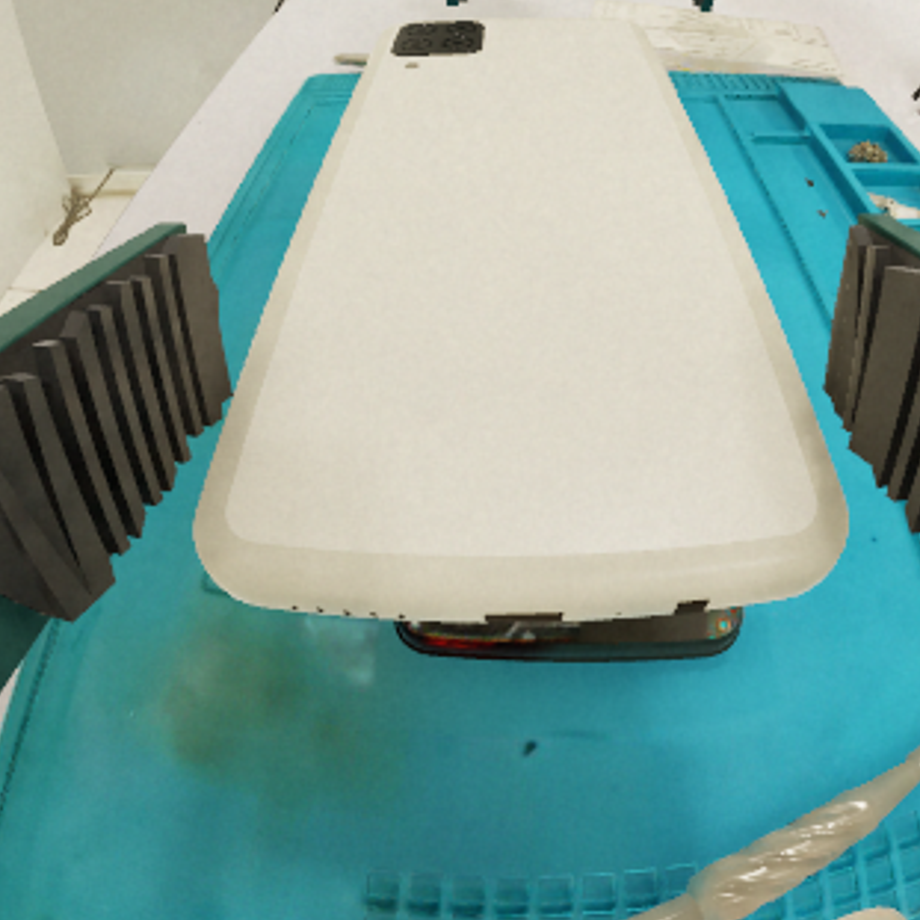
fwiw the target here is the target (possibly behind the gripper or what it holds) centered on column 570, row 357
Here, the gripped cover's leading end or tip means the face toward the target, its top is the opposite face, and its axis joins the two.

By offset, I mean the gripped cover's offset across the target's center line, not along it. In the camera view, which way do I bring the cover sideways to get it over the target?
To the right
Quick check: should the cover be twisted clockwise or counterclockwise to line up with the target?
clockwise
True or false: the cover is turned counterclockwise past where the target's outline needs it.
True
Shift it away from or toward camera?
Away
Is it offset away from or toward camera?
Toward
